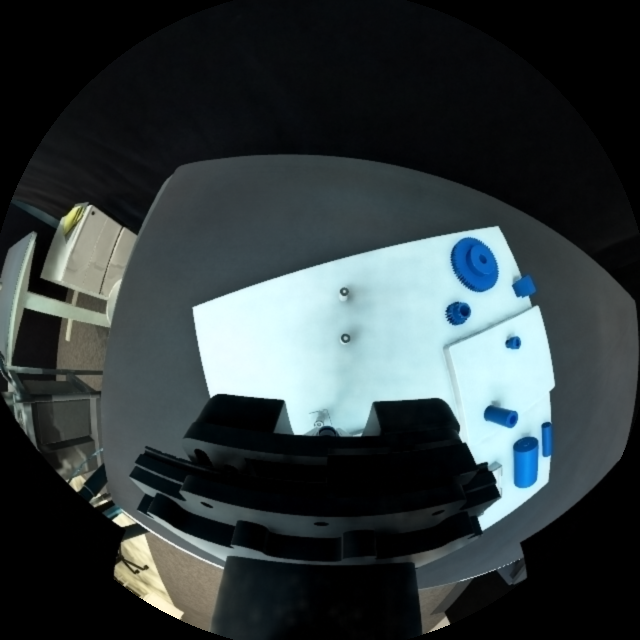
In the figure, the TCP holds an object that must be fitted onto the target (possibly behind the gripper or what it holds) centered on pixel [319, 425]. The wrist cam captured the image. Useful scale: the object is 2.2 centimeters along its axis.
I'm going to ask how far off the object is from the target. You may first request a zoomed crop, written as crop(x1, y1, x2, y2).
crop(280, 390, 380, 490)
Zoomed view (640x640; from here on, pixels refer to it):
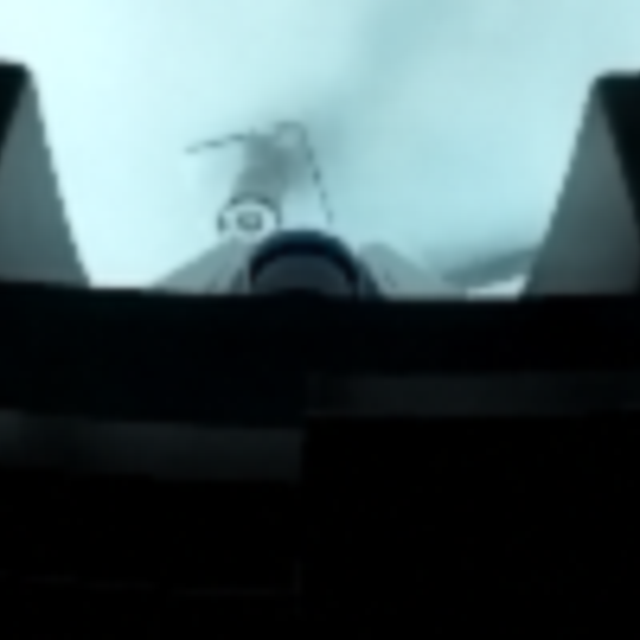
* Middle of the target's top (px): (249, 226)
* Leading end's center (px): (302, 280)
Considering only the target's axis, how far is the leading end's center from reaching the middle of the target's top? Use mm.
Hard to tell at this size: probably 14 to 35 mm. A closer look would help.
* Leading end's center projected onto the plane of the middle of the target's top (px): (306, 230)
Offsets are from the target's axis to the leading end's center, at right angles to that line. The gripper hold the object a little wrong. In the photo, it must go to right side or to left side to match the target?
Left side
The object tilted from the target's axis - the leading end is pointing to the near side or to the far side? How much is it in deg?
Can't tell exactly from this view: somewhere between 46° to the near side and 0°. I'd look again from closer, or from another side.
